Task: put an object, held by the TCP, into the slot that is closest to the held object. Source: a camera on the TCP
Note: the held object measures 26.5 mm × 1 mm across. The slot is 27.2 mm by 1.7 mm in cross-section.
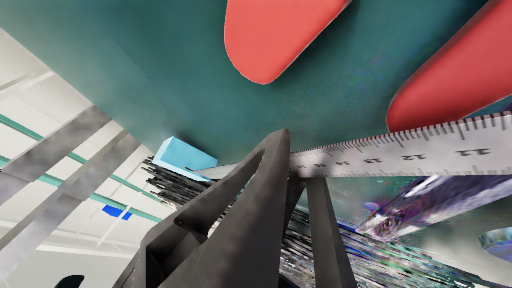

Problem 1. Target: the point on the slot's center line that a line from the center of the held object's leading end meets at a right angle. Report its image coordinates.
(195, 171)

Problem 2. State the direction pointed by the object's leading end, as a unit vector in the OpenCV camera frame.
[-0.57, 0.18, 0.80]

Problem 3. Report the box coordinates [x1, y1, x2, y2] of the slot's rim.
[184, 166, 203, 175]

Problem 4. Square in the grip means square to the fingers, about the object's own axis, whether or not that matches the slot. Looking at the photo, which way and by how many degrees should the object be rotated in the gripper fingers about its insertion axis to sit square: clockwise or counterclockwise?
clockwise, 9°

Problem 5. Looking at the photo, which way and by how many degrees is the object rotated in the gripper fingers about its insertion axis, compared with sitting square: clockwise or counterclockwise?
counterclockwise, 9°

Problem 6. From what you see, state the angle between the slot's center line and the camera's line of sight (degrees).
24°

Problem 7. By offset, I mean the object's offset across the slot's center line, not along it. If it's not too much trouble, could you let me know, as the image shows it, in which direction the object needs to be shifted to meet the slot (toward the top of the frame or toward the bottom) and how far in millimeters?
Toward the top of the frame, 4.8 mm

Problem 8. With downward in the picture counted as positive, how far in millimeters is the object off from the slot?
+4.8 mm

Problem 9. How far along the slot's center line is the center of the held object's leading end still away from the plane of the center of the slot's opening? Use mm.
Unclear at this size: about 0 to 23 mm. A closer look would help.

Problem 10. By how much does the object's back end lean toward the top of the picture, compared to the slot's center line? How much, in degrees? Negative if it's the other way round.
1

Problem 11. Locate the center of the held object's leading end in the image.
(201, 174)

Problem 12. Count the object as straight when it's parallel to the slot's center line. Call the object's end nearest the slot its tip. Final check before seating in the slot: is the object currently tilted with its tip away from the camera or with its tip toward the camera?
It is tilted with its tip 10° away from the camera.

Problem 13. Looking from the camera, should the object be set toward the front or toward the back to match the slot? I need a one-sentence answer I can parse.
It should be set toward the front.

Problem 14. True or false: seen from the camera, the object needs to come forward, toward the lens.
True

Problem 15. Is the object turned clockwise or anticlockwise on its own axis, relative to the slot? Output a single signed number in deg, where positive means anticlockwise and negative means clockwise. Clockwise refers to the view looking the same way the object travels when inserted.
-1

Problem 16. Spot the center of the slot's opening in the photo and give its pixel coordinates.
(194, 171)

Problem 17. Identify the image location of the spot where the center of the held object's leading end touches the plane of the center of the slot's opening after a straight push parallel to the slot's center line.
(200, 174)
